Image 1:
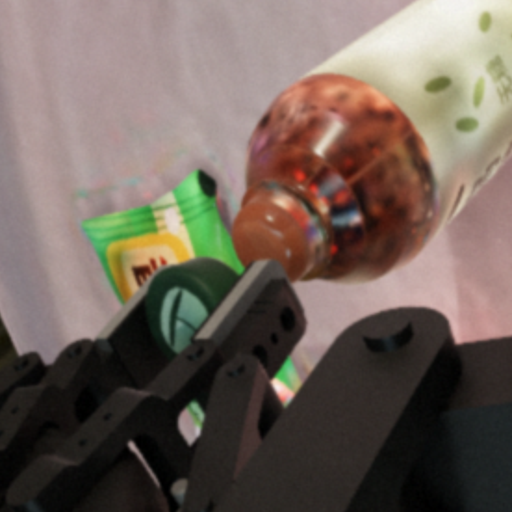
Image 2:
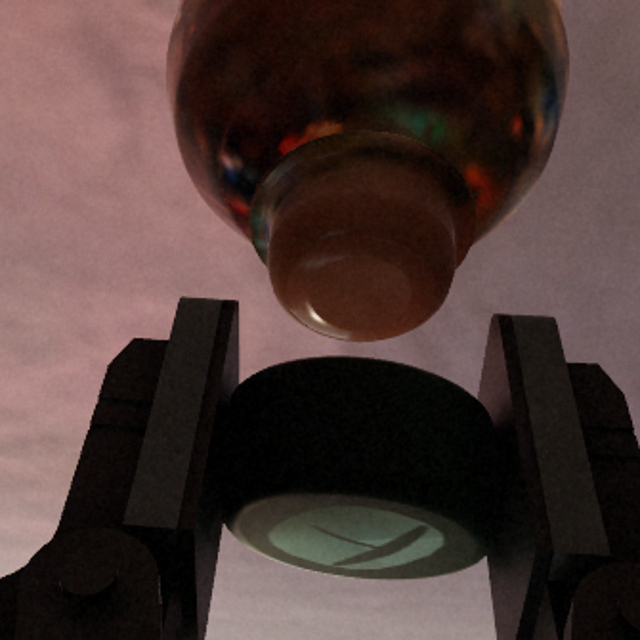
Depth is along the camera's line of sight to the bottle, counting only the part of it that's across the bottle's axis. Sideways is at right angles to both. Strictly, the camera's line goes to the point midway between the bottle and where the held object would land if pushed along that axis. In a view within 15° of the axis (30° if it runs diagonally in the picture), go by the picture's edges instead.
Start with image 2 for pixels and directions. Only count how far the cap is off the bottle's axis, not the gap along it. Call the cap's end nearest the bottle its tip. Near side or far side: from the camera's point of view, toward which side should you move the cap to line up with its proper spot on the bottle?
Far side
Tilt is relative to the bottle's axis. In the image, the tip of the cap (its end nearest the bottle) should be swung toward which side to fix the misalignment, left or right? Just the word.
left
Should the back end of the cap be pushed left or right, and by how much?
Right, 2°
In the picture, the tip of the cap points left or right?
right
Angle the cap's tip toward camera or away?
away
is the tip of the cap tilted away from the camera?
no
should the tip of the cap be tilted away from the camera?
yes
